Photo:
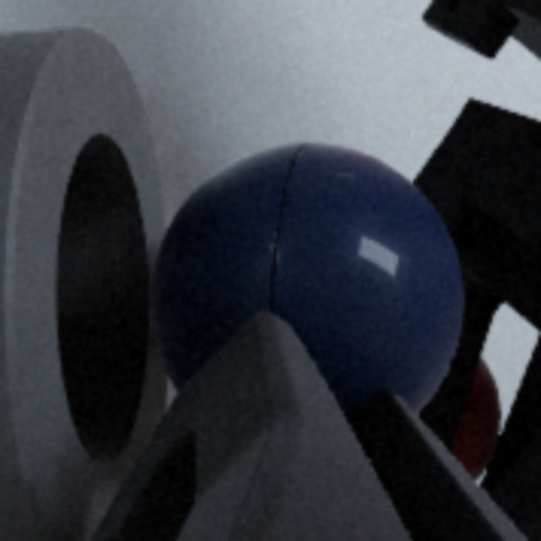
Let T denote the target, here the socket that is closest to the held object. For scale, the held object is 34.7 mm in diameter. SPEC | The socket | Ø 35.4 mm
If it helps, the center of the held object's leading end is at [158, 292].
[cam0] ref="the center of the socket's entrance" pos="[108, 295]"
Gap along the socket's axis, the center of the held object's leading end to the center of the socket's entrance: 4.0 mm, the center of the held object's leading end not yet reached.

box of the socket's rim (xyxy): [56, 133, 149, 464]
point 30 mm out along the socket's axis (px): [382, 281]
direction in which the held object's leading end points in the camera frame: [-0.98, 0.00, 0.18]
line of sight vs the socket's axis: 74°
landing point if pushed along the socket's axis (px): [124, 293]
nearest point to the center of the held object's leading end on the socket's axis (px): [144, 293]
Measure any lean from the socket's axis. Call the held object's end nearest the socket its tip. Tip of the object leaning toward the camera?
No
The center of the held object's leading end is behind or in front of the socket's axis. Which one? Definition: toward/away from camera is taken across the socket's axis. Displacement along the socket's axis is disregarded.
behind
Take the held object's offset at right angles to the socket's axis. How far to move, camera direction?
6.3 mm toward the camera.
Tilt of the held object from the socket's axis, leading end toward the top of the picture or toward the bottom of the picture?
up
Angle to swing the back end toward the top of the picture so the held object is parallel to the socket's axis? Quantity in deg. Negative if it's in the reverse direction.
5
